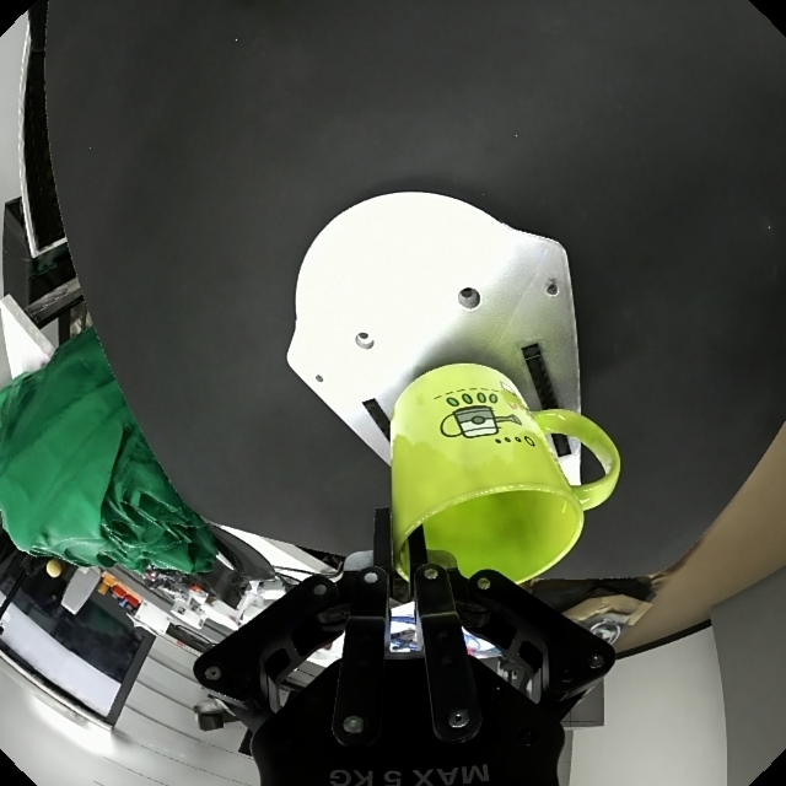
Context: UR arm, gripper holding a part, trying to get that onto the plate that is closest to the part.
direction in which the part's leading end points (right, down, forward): [-0.03, -0.53, 0.85]
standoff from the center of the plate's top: 15.6 mm
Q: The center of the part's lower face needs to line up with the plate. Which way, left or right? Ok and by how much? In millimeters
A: right, 1.1 mm
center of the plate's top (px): (460, 407)
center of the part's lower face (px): (457, 421)
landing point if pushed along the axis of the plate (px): (458, 405)
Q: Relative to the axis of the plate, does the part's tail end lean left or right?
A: right
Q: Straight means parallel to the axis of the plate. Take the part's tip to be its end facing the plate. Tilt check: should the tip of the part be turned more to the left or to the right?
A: right
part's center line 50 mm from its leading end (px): (473, 478)
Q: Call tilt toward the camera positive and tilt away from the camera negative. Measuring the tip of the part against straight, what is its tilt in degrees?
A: -4°
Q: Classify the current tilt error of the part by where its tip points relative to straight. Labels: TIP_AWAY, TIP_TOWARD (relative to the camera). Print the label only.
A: TIP_AWAY
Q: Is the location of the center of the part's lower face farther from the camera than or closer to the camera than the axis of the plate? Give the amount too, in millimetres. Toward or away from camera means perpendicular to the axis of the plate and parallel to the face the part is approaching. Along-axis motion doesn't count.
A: closer, 1.5 mm
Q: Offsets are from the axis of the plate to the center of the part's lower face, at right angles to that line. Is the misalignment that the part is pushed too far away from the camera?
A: No
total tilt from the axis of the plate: 13°
